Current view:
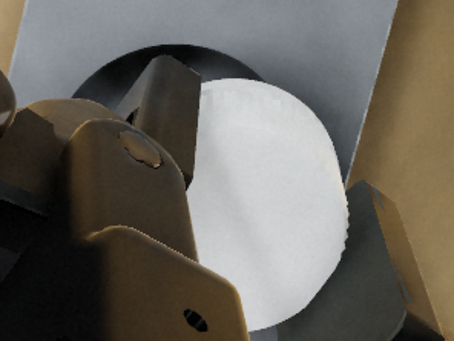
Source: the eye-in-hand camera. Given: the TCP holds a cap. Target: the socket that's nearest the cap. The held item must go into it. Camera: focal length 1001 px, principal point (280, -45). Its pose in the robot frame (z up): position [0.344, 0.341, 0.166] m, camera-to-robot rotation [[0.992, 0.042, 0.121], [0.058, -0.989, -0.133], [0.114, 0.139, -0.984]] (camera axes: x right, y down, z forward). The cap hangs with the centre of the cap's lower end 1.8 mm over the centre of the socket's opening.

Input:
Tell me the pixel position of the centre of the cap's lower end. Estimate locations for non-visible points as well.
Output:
(232, 180)
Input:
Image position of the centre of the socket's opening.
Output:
(174, 164)
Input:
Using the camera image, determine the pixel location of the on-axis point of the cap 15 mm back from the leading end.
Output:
(234, 225)
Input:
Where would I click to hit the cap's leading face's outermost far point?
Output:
(243, 277)
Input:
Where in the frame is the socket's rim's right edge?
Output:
(296, 148)
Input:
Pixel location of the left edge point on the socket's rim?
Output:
(49, 180)
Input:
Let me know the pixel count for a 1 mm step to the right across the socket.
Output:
6.8
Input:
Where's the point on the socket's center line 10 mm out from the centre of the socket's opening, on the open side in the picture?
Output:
(175, 189)
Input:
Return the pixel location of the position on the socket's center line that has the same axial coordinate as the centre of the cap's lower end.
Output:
(174, 169)
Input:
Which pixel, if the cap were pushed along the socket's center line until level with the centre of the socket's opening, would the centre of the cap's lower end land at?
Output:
(232, 175)
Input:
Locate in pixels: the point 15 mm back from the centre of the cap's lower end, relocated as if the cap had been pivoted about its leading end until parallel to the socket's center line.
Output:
(240, 221)
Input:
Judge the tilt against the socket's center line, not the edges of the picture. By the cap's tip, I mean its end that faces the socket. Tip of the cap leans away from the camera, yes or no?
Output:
No
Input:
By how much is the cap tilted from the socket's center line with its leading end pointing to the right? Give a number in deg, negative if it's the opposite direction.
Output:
3
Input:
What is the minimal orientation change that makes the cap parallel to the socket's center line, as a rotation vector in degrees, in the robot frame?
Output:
[-2, 3, 0]
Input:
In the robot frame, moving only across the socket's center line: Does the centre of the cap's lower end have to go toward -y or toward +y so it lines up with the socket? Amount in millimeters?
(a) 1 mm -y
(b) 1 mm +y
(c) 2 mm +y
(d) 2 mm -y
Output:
c
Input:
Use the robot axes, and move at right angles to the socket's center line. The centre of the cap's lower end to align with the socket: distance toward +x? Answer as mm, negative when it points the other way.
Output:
-9
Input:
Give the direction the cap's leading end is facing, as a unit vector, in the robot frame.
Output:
[0.05, 0.04, -1.00]
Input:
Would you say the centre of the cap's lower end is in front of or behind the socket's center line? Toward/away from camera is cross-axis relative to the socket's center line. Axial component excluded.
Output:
behind
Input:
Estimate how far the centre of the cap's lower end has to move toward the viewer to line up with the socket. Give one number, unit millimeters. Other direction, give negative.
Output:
3
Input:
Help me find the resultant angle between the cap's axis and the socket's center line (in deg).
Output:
4°
